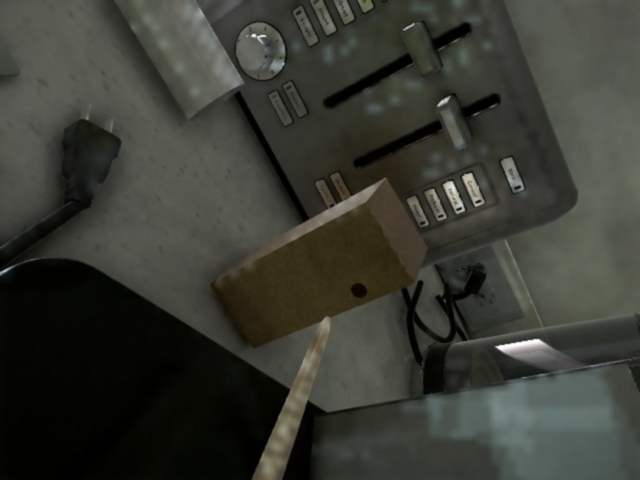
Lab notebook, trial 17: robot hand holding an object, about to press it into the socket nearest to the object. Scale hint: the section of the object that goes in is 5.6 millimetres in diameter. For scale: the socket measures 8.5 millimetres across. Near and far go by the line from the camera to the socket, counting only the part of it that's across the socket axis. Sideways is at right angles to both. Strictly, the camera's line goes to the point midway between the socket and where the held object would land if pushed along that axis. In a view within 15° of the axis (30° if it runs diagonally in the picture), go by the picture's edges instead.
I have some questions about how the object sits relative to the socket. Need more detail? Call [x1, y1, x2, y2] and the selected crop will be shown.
[300, 270, 400, 370]
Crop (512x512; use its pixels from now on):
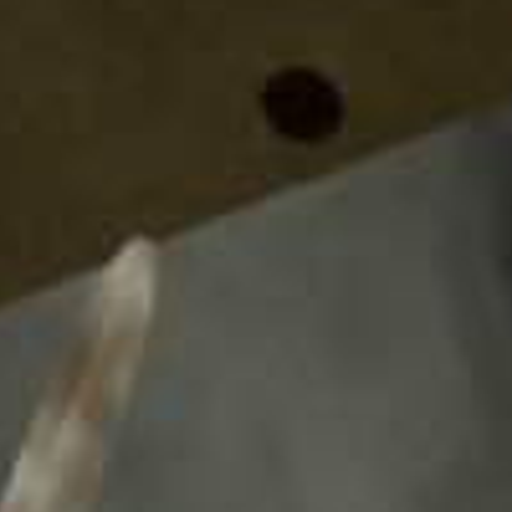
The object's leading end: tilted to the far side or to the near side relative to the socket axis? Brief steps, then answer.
If it were straight, the object would be seen about 38° from end-on
It's seen about 19° from end-on
Its back end leans 38 - 19 = 19° to the near side, so its leading end points to the far side
Answer: far side
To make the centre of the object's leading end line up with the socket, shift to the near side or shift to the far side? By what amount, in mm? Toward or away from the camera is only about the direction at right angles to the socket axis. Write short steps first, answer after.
Leading end at [142, 249], socket at [301, 105]
Gap along the axis ≈ 30.0 mm
Pushed straight in, it lands at [238, 94]
Its miss has a component of 23.4 px to the far side
Scale that way ≈ 8.29 px/mm
Offset = 23.4 / 8.29 = 2.8 mm
Answer: 2.8 mm to the near side
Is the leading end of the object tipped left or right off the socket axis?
left
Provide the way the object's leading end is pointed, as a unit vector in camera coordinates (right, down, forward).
[0.13, -0.15, 0.98]
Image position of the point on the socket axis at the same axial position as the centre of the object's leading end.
[211, 263]
